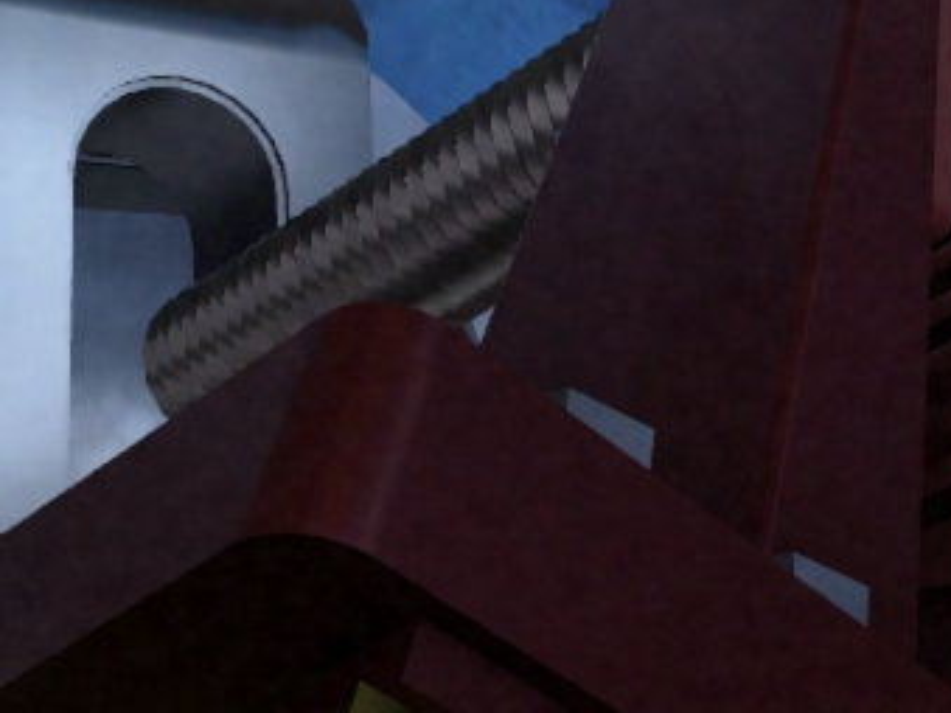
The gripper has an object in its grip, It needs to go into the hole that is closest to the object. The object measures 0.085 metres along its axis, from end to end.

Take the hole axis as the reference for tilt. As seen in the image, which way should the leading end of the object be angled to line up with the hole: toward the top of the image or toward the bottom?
top

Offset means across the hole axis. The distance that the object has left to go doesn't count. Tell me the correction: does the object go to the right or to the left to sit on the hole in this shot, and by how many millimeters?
To the left, 3.0 millimeters

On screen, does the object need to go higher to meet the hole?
Yes

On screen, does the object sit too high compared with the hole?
No

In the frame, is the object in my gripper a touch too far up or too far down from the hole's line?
down

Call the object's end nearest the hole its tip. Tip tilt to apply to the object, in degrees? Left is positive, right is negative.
-6°

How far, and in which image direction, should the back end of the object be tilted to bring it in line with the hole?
6° to the left
